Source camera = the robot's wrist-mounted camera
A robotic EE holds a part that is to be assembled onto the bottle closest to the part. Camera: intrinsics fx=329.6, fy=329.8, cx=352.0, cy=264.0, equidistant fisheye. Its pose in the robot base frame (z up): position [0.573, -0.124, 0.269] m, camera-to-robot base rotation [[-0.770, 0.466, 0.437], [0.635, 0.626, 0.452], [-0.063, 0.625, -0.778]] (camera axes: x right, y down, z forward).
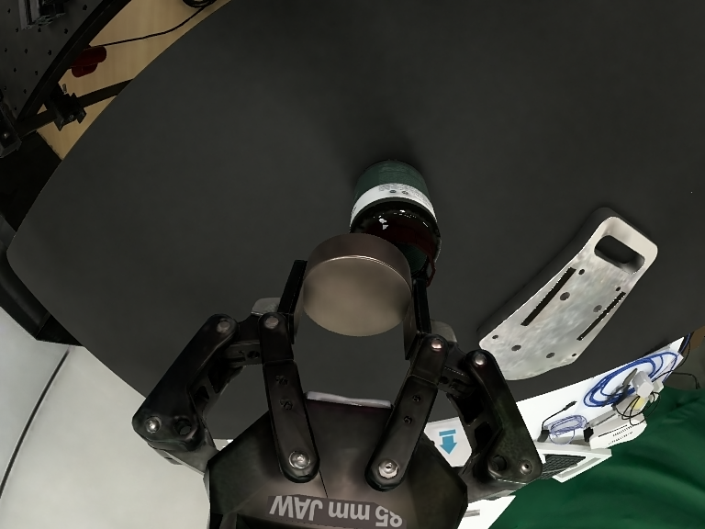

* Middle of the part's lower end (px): [357, 276]
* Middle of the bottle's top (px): [396, 272]
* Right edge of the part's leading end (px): [410, 276]
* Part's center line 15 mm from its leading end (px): [355, 297]
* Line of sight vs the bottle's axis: 40 degrees
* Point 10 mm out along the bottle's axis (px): [397, 283]
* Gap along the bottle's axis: 26.3 mm
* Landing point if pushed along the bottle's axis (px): [359, 246]
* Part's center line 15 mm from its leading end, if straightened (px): [356, 296]
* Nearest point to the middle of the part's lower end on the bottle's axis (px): [398, 303]
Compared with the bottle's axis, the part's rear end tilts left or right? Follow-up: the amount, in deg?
Left, 1 degree
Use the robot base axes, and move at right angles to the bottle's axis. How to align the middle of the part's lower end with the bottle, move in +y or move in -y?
+y
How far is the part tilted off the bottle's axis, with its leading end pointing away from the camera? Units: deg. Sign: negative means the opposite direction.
-1
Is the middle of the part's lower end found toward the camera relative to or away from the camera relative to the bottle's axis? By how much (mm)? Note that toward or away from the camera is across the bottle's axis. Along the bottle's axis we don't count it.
Toward, 19.5 mm
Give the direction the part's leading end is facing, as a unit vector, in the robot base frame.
[-0.02, -0.01, -1.00]
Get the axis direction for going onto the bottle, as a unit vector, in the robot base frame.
[0.00, 0.00, -1.00]
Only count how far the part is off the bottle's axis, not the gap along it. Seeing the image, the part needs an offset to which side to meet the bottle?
The right
